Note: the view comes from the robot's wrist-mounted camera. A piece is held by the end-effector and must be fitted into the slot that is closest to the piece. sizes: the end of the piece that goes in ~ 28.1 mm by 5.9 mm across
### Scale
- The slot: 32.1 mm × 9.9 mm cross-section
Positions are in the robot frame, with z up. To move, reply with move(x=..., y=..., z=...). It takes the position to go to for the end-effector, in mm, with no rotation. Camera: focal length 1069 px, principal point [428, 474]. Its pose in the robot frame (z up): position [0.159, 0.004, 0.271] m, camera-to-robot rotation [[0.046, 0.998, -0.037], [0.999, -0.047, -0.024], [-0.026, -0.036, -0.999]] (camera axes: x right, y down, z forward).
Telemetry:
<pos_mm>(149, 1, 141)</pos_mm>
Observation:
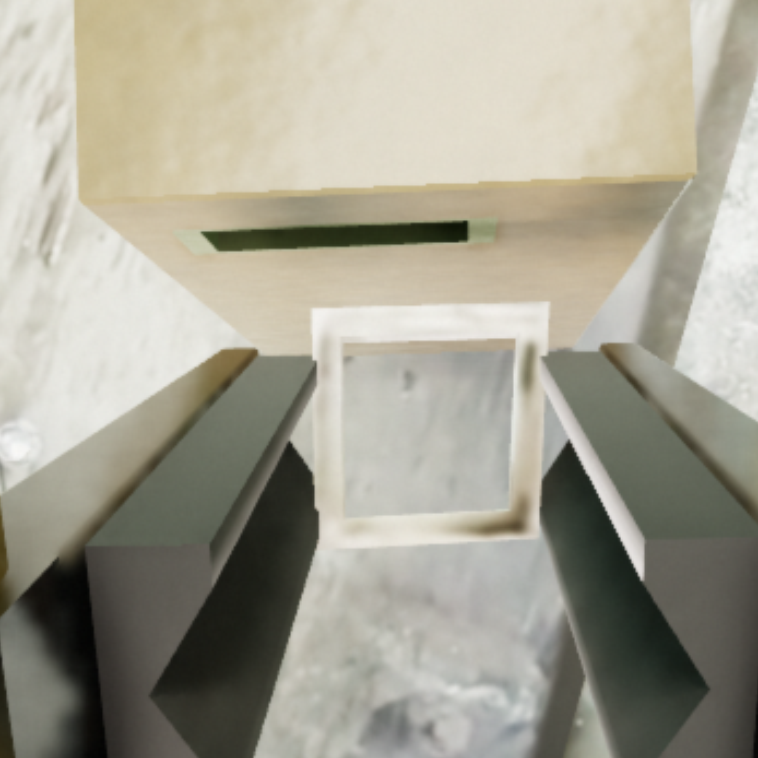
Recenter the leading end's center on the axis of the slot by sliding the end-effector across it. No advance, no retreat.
move(x=149, y=-10, z=138)
